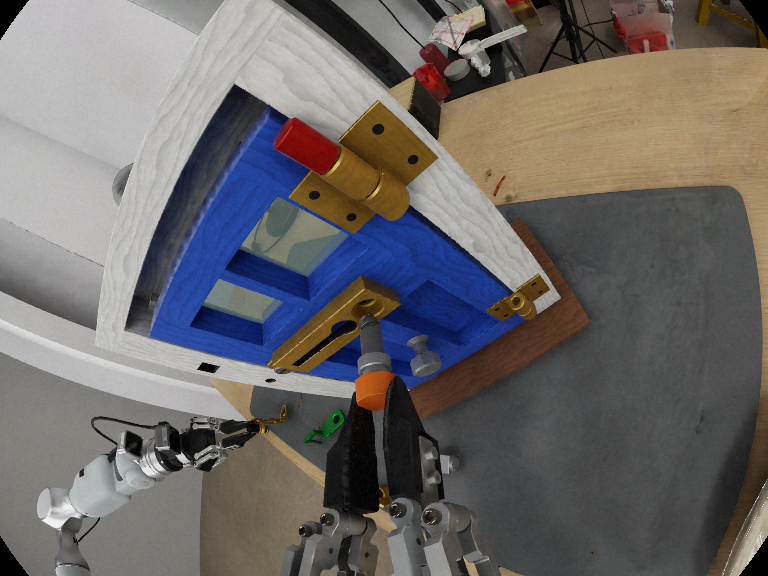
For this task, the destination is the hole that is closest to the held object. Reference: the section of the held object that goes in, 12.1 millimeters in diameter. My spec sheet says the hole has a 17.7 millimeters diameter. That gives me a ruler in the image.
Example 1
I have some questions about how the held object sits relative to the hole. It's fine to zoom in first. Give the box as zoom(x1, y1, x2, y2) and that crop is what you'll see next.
zoom(300, 270, 430, 400)
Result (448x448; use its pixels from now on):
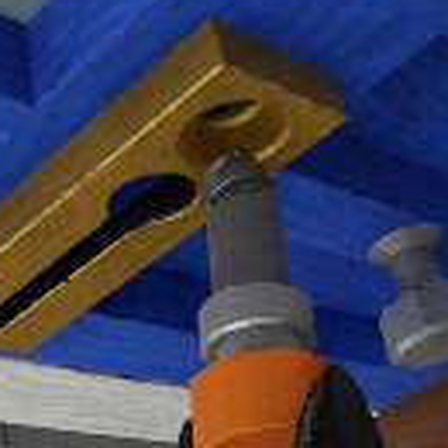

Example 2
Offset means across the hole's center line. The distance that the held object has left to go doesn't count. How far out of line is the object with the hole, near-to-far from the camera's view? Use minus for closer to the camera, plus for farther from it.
+1.9 mm

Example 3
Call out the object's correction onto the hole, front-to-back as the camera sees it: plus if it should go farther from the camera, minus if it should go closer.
-1.9 mm

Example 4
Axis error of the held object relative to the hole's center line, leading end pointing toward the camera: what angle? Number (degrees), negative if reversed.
-7

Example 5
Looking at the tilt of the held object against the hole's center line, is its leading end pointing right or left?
Right

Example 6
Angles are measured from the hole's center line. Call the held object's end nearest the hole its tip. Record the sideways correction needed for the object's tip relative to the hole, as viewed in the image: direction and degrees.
Left, 7°

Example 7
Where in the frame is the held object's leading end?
[236, 148]

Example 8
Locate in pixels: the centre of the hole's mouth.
[234, 134]

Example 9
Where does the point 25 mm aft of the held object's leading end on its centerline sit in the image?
[251, 275]

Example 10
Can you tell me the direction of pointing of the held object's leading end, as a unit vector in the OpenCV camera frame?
[-0.12, -0.72, 0.69]

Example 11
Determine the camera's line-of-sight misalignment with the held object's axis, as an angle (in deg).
51

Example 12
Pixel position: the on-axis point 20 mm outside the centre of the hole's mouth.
[262, 238]

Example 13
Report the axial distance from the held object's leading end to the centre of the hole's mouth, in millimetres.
1.5

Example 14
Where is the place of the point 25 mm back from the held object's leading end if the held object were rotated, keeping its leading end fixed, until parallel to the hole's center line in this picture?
[272, 280]

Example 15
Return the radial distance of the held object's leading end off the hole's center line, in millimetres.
1.9
